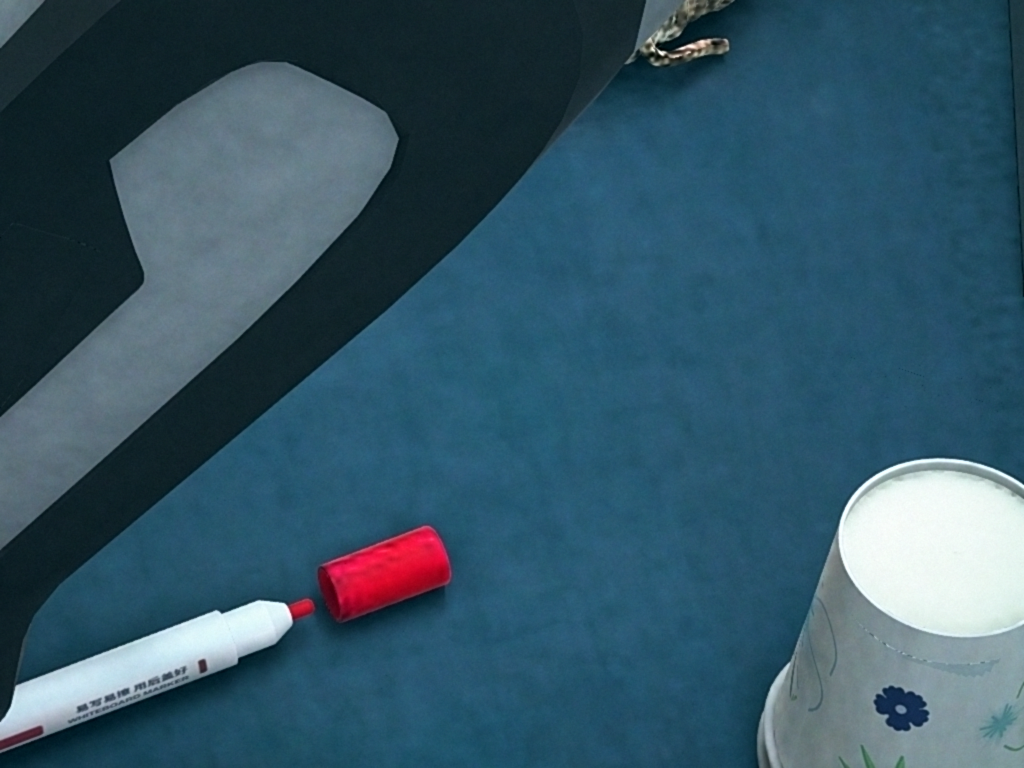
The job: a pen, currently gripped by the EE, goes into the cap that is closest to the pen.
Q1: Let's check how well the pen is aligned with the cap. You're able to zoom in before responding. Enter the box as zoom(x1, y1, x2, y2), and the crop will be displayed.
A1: zoom(200, 510, 390, 700)
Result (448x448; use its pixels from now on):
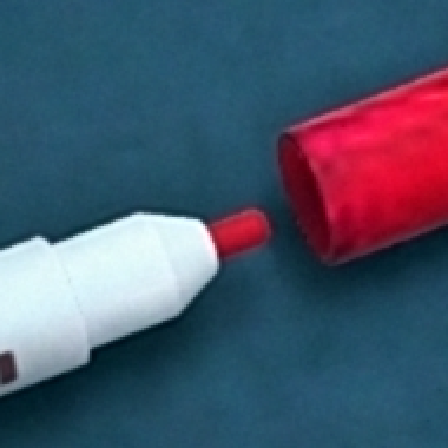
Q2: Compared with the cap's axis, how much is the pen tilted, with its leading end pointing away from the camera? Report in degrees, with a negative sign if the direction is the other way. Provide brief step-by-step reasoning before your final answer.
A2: If it were straight, the pen would be seen about 77° from end-on
It's seen about 76° from end-on
Its rear end leans 77 - 76 = 1° towards the camera, so its leading end points away from the camera
So: +1
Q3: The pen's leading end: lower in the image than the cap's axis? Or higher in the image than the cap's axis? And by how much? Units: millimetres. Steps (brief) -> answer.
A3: Leading end at (266, 223), cap at (305, 199)
Gap along the axis ≈ 5.5 mm
Pushed straight in, it lands at (313, 206)
Its miss has a component of 8.9 px down in the image
Scale that way ≈ 9.2 px/mm
Offset = 8.9 / 9.2 = 1.0 mm
So: 1.0 mm lower
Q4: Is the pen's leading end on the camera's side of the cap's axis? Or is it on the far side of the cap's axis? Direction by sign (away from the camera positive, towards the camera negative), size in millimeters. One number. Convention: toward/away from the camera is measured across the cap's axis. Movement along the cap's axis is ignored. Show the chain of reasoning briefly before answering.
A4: Leading end at (266, 223), cap at (305, 199)
Gap along the axis ≈ 5.5 mm
Pushed straight in, it lands at (313, 206)
Its miss has a component of 5.4 px towards the camera
Scale that way ≈ 2.17 px/mm
Offset = 5.4 / 2.17 = 2.5 mm
So: -2.5
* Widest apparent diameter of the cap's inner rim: 124 px
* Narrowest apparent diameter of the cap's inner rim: 29 px
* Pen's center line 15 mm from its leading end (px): (139, 271)
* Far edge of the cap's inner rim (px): (291, 204)
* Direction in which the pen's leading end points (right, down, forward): [0.89, -0.32, 0.32]
